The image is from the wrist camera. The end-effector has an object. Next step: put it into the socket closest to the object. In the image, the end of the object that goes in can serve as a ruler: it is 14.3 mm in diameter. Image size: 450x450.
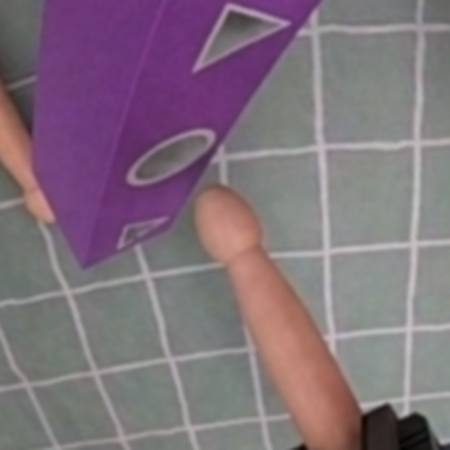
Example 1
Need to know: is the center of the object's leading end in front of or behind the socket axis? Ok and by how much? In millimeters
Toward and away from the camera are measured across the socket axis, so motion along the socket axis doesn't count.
behind, 8.5 mm

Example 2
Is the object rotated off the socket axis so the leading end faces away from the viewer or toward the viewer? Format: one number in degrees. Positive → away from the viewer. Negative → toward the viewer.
5

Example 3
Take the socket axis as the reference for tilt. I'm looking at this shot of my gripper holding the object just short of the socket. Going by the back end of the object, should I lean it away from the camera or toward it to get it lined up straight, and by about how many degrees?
Away from the camera, 5°
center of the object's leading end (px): (208, 188)
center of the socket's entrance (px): (171, 157)
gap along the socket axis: 8.6 mm
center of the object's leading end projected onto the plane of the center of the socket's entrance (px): (191, 159)
